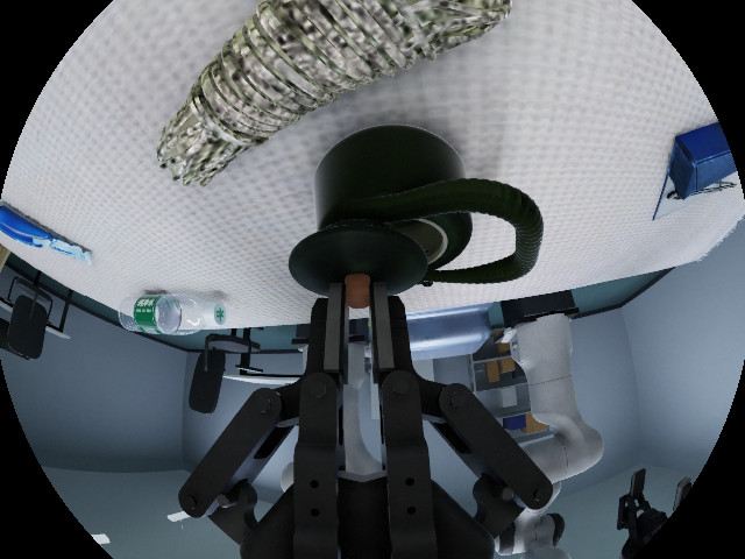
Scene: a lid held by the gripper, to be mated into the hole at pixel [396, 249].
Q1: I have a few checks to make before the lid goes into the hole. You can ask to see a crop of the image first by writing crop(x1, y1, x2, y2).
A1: crop(220, 20, 550, 350)
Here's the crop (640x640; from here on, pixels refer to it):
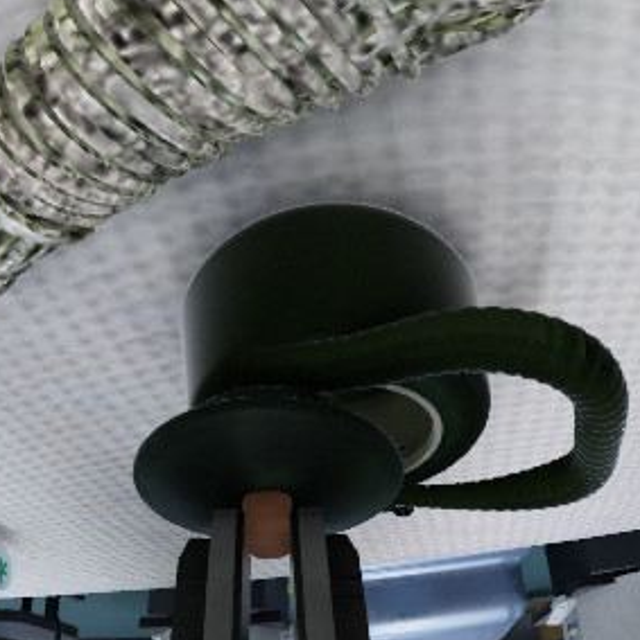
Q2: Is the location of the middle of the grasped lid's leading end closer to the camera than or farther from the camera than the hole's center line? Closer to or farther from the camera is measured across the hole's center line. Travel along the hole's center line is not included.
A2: Closer
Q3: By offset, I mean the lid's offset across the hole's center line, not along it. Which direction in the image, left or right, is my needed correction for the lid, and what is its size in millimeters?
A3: Right, 19 mm
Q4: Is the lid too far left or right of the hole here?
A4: left
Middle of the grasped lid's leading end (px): [268, 442]
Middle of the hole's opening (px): [343, 444]
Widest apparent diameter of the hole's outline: 185 px
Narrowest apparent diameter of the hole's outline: 99 px
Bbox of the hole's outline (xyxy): [250, 386, 434, 487]
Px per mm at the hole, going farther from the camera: 1.9
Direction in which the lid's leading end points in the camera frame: [-0.03, -0.89, 0.46]
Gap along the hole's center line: 11 mm
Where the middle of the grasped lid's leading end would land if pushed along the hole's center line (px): [268, 405]
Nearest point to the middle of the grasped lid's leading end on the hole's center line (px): [346, 478]
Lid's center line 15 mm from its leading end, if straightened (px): [268, 498]
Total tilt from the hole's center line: 1°
